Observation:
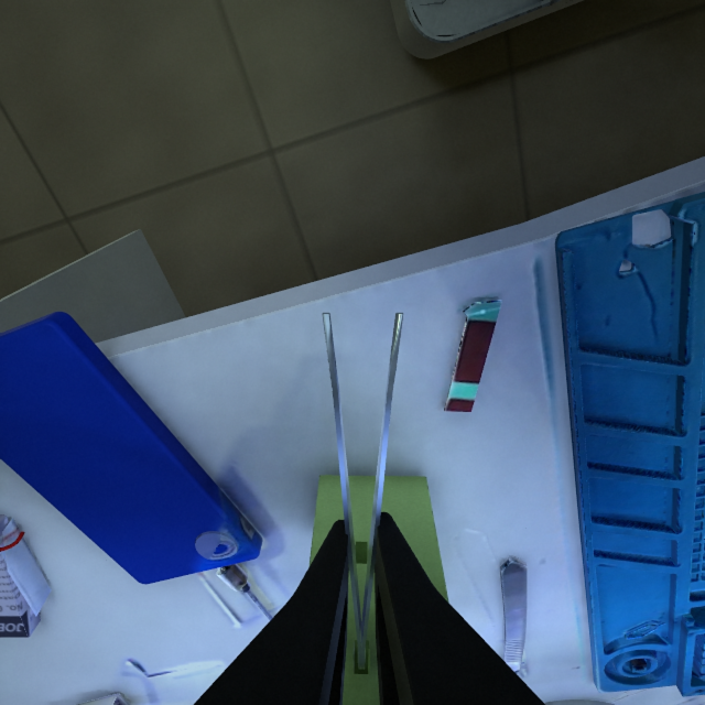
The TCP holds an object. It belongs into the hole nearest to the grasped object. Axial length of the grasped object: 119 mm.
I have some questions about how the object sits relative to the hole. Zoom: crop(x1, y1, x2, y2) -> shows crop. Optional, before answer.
crop(300, 585, 420, 705)
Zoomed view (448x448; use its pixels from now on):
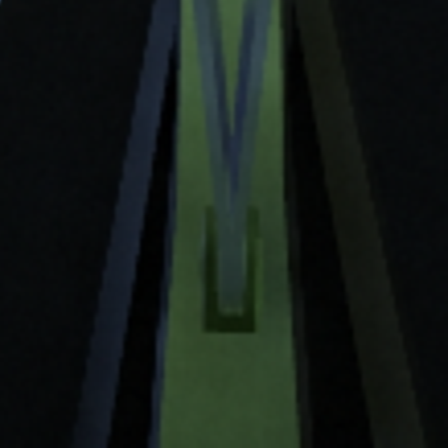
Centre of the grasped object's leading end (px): [230, 282]
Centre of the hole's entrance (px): [231, 267]
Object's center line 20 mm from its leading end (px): [230, 158]
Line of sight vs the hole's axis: 28°
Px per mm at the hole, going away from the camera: 12.8
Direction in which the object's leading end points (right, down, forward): [0.01, 0.84, 0.54]

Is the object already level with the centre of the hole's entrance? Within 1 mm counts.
Yes
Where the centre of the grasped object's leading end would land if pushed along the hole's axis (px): [230, 288]

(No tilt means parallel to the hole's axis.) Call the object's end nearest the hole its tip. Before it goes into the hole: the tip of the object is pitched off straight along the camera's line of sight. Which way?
Away from the lens

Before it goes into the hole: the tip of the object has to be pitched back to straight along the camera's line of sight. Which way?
Toward the lens

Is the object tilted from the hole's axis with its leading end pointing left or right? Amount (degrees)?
0°

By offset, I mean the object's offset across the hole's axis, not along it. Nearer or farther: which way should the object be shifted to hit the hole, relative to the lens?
Farther

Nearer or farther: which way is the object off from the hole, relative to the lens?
Nearer
